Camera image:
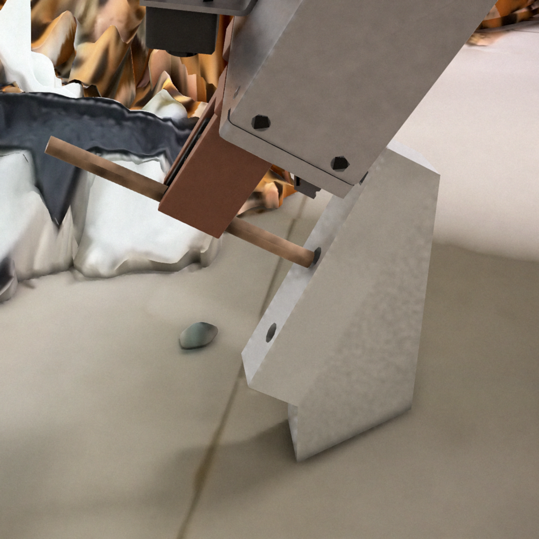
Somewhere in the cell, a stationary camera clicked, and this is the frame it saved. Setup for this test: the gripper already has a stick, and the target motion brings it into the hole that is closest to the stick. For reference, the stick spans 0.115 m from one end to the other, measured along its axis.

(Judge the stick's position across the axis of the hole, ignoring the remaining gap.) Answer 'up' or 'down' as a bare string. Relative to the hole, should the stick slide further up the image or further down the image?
up
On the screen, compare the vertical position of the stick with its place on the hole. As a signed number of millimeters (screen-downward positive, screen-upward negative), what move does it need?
-2.1 mm
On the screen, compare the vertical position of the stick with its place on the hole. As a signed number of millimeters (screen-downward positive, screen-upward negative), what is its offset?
+2.1 mm
